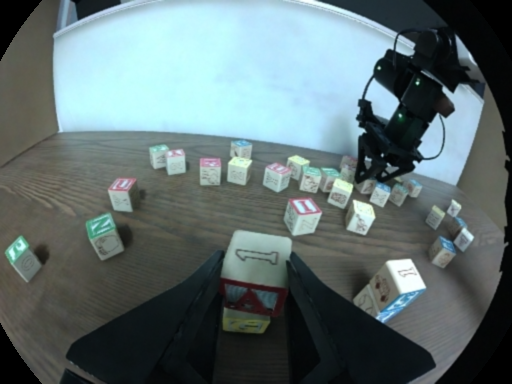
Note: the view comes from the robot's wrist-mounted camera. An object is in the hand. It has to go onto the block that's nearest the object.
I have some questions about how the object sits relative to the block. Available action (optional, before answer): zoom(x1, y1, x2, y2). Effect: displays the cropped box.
zoom(190, 230, 330, 370)
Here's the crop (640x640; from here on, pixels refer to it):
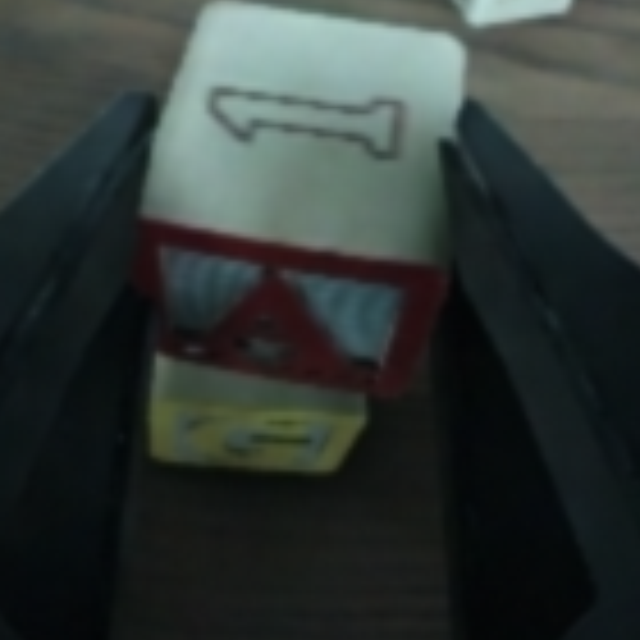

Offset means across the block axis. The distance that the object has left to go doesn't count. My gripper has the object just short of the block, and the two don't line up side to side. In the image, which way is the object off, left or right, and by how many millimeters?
Right, 2.5 mm

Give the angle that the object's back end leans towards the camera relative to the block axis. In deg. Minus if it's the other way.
0

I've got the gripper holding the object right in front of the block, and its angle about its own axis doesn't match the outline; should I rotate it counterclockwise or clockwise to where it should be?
Rotate it 9° counterclockwise.

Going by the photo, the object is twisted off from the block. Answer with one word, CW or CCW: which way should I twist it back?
CCW

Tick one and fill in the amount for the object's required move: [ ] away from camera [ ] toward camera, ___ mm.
Away from camera, 4.9 mm

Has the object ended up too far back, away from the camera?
No

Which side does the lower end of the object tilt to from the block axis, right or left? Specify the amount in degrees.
right, 4°

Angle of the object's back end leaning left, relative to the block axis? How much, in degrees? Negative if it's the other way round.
+4

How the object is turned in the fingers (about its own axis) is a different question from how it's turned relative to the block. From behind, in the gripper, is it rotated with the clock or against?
with

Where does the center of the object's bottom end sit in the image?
(295, 272)

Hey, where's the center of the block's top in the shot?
(264, 316)

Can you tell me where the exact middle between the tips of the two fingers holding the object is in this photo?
(297, 138)

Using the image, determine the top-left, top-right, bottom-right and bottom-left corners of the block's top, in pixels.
(174, 219), (360, 236), (366, 416), (152, 401)

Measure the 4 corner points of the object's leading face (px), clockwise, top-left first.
(208, 158), (423, 193), (400, 400), (146, 354)

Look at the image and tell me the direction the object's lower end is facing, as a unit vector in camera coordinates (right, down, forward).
[-0.06, 0.85, 0.52]

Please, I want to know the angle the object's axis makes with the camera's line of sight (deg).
30°

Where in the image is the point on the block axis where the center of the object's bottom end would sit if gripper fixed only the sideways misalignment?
(283, 235)

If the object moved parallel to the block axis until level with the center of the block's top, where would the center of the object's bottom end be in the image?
(274, 348)
